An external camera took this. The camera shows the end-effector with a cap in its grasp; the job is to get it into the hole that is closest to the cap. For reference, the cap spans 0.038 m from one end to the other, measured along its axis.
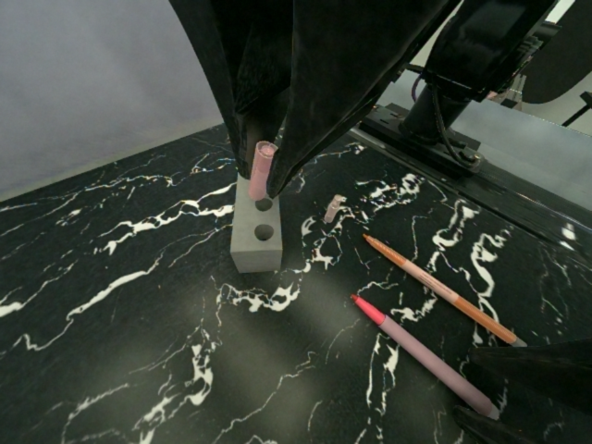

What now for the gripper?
Tilt the cap's rear end 12° to the left and 7° away from the viewer, pivoting on its leading end. Move the cap 5 mm to the right and 6 mm away from the viewer. Then guide it straight in.
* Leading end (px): (256, 193)
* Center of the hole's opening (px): (263, 204)
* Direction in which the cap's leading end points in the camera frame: [-0.34, 0.47, 0.82]
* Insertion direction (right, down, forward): [-0.12, 0.56, 0.82]
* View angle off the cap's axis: 38°
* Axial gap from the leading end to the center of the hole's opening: 20 mm
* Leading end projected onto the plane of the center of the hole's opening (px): (258, 210)
